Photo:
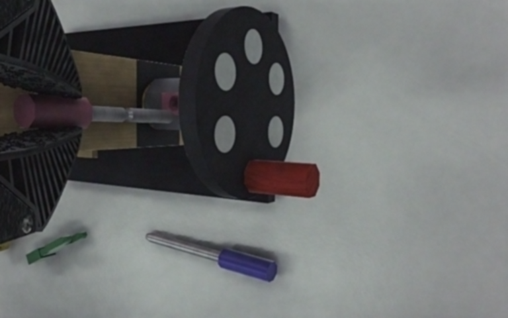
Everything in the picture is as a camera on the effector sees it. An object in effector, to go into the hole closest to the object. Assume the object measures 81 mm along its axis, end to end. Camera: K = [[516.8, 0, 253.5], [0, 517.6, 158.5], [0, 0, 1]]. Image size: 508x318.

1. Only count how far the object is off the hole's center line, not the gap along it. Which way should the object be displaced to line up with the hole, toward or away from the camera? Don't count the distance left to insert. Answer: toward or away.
away

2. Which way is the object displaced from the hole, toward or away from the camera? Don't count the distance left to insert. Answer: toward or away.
toward

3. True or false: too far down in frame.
True

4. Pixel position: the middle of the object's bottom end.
(173,116)

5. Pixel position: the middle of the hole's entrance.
(174,103)

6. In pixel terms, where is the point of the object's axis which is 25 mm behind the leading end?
(136,115)

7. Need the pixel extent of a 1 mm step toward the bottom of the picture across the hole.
2.1

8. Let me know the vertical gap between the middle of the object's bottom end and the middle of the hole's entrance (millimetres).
3.0

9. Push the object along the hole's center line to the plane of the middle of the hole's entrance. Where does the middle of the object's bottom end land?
(177,116)

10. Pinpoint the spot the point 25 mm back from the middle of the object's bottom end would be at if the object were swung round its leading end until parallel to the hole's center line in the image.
(136,116)
